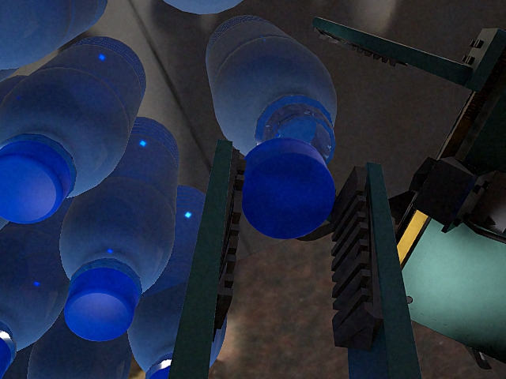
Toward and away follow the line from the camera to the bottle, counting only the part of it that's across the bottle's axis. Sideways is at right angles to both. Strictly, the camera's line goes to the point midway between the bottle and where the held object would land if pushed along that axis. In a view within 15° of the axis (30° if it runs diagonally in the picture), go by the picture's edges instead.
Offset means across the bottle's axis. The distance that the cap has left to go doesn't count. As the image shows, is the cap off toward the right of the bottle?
No
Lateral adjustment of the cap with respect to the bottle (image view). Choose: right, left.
Right
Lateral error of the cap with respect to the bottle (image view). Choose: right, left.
Left
